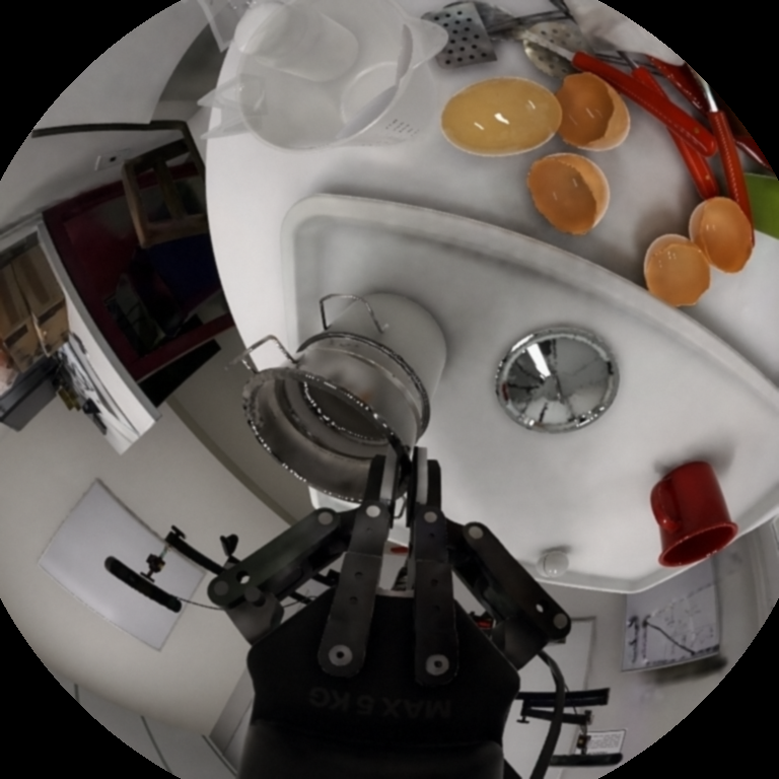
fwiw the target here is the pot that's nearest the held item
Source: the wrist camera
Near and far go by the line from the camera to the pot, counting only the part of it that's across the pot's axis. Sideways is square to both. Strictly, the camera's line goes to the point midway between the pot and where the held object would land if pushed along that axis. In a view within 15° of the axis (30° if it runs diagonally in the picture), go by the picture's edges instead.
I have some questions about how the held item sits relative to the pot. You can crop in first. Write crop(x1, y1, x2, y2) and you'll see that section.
crop(260, 220, 540, 500)
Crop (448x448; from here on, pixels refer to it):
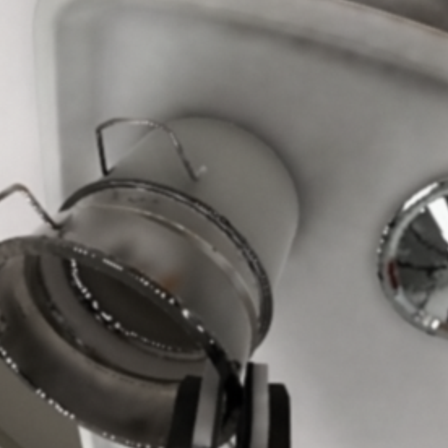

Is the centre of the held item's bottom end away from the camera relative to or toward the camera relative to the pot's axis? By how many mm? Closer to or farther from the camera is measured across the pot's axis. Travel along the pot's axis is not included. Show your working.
Leading end at [155, 280], pot at [153, 287]
Gap along the axis ≈ 3.5 mm
Pushed straight in, it lands at [159, 274]
Its miss has a component of 14.4 px toward the camera
Scale that way ≈ 1.72 px/mm
Offset = 14.4 / 1.72 = 8.4 mm
Answer: Toward, 8.4 mm

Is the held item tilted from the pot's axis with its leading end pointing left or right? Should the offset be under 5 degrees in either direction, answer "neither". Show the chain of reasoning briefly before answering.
Leading end at [155, 280]
30 mm back along its center line: [118, 335]
If it were straight, that would be at [120, 336]
The difference has a component of 1.3 px left
At about 2.97 px/mm, that's 1.3 / 2.97 = 0.4 mm
Its rear end leans asin(0.4 / 30) = 1° that way, so its leading end points right
Answer: neither

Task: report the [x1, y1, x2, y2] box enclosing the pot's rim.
[57, 187, 263, 365]

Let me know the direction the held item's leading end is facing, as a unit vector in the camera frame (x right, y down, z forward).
[0.34, -0.61, 0.72]

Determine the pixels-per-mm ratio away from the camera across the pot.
1.7

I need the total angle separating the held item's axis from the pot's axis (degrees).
1 degree
